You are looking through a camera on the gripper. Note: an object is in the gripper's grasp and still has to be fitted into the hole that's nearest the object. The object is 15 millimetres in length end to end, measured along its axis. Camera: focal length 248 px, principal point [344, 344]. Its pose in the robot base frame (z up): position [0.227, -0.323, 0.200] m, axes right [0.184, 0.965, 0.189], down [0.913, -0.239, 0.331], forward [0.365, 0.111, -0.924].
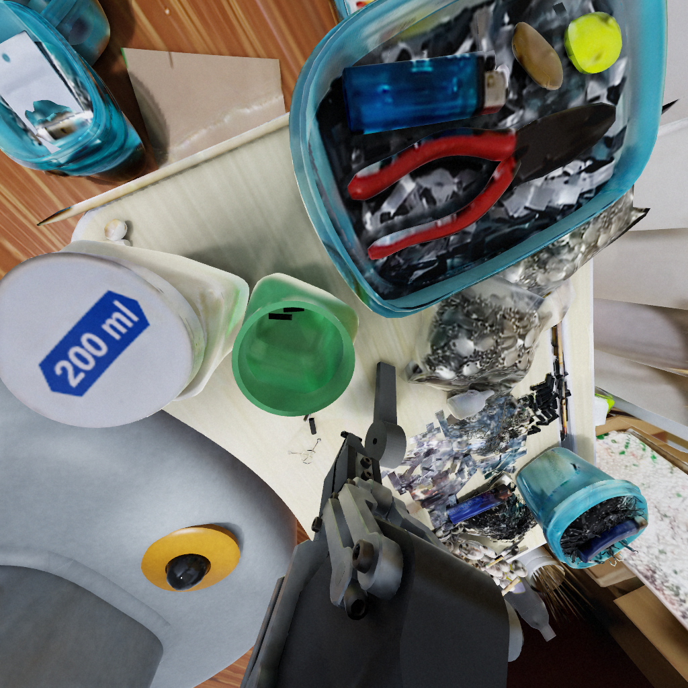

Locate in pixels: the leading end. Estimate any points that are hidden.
[360, 440]

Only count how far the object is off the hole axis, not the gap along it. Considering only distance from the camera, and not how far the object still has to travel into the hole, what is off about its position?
It is too close to the camera

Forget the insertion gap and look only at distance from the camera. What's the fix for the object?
Move it away from the camera.

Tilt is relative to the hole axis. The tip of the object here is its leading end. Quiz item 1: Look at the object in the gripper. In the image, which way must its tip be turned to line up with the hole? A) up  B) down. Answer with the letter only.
A

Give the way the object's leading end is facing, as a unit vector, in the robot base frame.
[0.69, 0.73, 0.03]

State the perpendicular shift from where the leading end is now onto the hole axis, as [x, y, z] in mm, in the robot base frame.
[2.1, -1.5, -7.8]

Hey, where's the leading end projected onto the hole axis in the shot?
[355, 436]

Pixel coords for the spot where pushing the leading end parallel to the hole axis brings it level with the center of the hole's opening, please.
[379, 445]

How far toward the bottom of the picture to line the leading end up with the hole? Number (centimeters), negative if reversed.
-0.23

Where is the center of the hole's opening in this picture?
[374, 441]

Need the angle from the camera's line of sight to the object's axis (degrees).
60°

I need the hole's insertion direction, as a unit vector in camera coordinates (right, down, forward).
[0.89, 0.34, 0.30]

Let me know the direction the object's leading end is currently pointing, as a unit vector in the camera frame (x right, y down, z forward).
[0.83, 0.46, 0.30]

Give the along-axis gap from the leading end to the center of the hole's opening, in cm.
1.64 cm

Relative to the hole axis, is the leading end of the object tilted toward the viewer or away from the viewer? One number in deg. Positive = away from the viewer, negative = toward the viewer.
3

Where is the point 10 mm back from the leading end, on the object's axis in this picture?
[348, 436]
